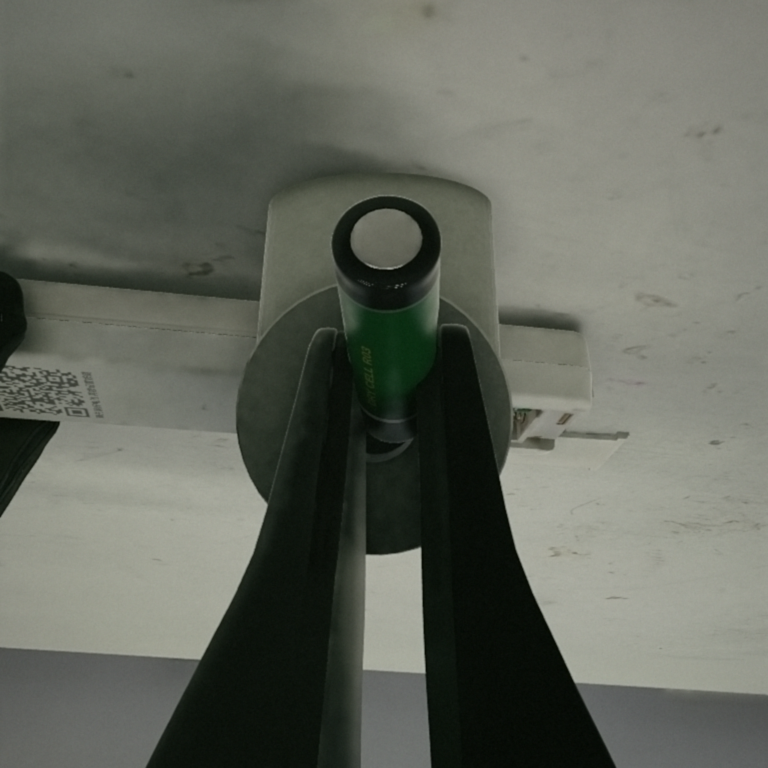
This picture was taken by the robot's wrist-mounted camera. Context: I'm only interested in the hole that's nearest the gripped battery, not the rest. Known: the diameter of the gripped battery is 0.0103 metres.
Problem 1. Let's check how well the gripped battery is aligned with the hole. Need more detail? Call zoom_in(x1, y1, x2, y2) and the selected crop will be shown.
zoom_in(210, 290, 520, 600)
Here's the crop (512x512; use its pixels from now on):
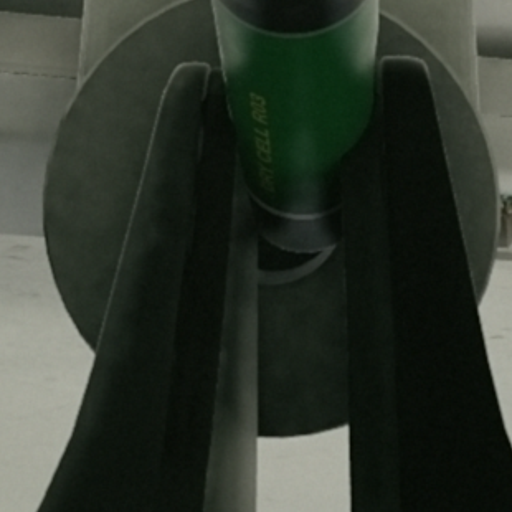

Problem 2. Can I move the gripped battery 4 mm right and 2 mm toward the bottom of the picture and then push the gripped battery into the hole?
Not yet. That move goes the wrong way. Swing the gripped battery's tail end 25° toward the bottom of the picture, pivoting on its leading end. Move the gripped battery 4 mm left and 2 mm toward the bottom of the picture. Then guide it straight in.

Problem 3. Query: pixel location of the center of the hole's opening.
x=270, y=211

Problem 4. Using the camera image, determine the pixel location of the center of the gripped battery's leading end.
x=306, y=202

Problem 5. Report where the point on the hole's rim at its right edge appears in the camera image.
x=344, y=211

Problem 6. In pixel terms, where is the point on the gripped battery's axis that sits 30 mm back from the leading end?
x=297, y=32

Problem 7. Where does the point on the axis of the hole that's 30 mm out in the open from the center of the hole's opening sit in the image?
x=255, y=239

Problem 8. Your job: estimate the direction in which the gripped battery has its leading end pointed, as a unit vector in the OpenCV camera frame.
[0.03, 0.40, 0.92]

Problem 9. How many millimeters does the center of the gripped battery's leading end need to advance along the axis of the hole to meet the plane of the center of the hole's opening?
Hard to tell when looking along the axis: probably 11 to 25 mm. A side view would help.

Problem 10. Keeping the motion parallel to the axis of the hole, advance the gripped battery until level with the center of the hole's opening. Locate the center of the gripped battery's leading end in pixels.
x=307, y=192

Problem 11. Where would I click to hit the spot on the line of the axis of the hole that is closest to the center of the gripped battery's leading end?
x=263, y=224
